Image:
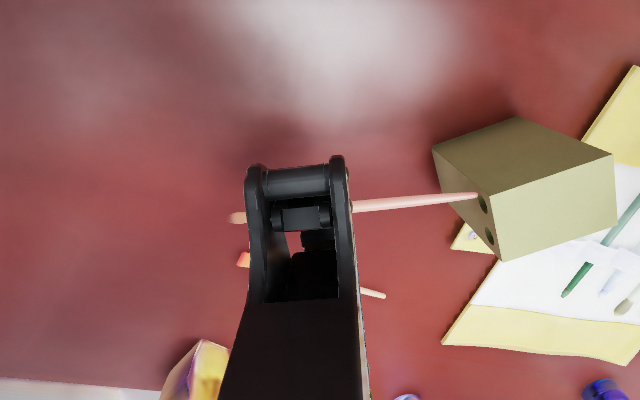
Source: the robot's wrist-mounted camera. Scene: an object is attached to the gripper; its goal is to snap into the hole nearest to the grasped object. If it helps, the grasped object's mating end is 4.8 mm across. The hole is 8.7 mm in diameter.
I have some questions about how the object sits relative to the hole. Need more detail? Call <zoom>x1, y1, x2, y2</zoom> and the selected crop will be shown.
<zoom>420, 150, 520, 250</zoom>
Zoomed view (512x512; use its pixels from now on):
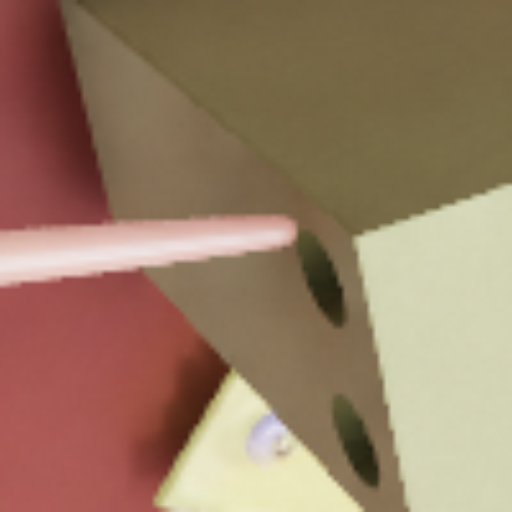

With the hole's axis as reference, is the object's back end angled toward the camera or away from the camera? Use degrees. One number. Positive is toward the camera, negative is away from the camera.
0

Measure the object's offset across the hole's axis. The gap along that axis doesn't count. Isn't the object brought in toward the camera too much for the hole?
Yes

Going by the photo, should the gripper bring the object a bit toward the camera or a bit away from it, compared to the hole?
A bit away from the camera, 2.2 mm.

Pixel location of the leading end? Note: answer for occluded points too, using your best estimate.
(292, 229)

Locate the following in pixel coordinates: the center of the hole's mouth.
(321, 277)

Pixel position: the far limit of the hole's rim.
(306, 282)

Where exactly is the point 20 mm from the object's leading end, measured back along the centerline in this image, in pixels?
(45, 253)

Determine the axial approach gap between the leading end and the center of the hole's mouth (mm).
1.4 mm

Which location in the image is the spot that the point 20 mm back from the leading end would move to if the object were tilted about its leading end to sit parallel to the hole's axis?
(59, 309)

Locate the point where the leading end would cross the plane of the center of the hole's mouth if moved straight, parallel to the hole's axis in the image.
(308, 223)
